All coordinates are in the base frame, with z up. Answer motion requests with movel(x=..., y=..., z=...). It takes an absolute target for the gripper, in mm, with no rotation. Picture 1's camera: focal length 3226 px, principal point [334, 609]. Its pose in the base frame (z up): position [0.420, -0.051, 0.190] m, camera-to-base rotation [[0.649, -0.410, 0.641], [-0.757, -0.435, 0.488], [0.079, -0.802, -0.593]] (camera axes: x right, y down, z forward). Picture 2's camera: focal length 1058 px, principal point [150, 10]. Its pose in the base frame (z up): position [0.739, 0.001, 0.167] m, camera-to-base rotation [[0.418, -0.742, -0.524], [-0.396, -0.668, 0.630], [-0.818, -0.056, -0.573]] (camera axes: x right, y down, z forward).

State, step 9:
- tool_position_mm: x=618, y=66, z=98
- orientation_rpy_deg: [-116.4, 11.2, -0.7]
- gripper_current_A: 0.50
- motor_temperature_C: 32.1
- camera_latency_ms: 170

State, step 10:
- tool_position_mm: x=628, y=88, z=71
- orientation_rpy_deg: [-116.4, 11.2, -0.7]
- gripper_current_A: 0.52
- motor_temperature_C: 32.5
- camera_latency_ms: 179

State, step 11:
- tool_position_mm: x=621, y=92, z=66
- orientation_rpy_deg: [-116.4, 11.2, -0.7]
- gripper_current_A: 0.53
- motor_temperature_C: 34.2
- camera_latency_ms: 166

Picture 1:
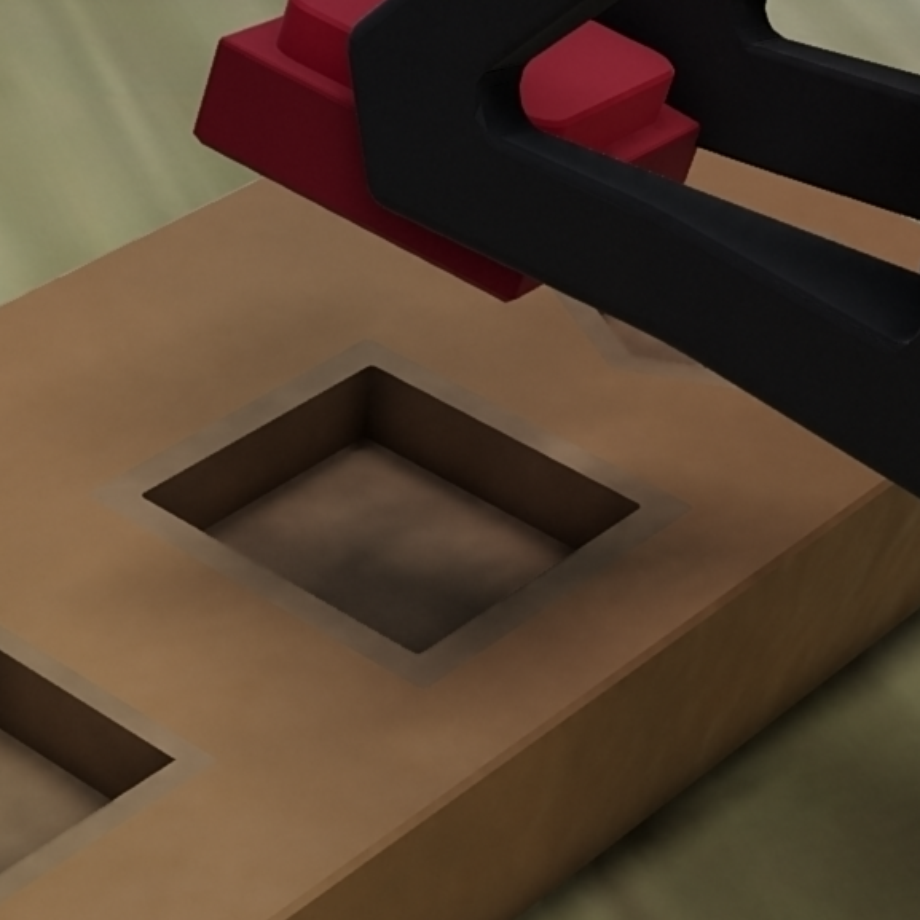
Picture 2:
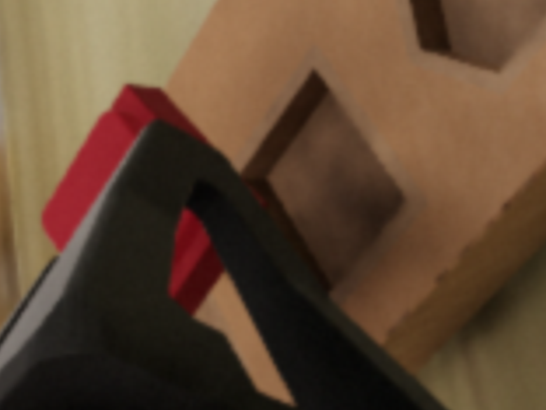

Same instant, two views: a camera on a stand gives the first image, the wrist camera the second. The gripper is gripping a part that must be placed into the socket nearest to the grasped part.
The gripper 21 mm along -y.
movel(x=621, y=71, z=66)

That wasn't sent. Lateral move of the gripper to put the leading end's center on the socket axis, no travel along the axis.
movel(x=623, y=94, z=66)
